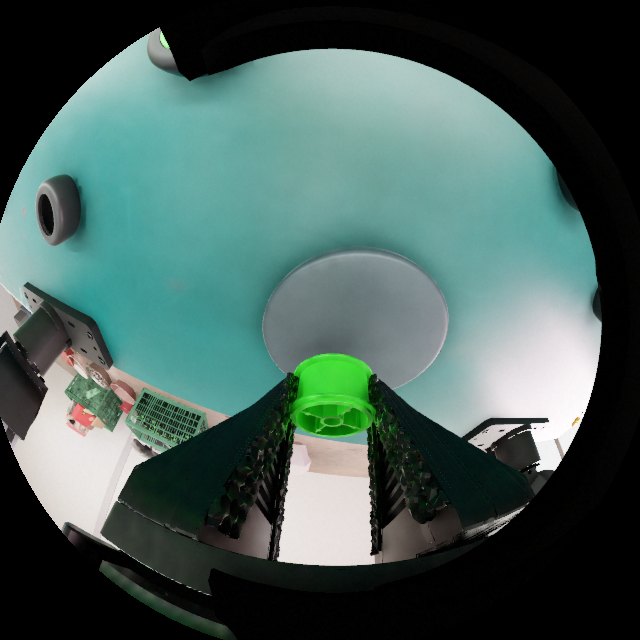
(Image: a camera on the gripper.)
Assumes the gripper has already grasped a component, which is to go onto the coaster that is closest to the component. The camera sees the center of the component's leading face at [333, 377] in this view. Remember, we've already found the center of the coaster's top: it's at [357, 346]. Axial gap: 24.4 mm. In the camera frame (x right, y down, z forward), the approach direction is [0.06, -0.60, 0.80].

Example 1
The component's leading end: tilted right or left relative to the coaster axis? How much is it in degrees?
0°
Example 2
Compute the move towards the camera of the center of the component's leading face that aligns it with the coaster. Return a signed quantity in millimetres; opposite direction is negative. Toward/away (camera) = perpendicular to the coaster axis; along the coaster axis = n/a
-5
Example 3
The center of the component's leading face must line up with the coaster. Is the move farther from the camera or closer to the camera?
farther
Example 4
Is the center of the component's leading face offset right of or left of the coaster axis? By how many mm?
left, 12 mm
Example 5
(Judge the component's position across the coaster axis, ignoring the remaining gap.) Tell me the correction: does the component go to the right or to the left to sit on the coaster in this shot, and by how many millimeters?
To the right, 12 millimeters
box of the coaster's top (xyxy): [283, 278, 430, 390]
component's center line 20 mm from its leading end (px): [332, 418]
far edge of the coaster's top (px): [356, 390]
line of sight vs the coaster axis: 44°
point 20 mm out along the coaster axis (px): [360, 376]
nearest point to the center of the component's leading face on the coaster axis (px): [360, 383]
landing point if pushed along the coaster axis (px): [334, 340]
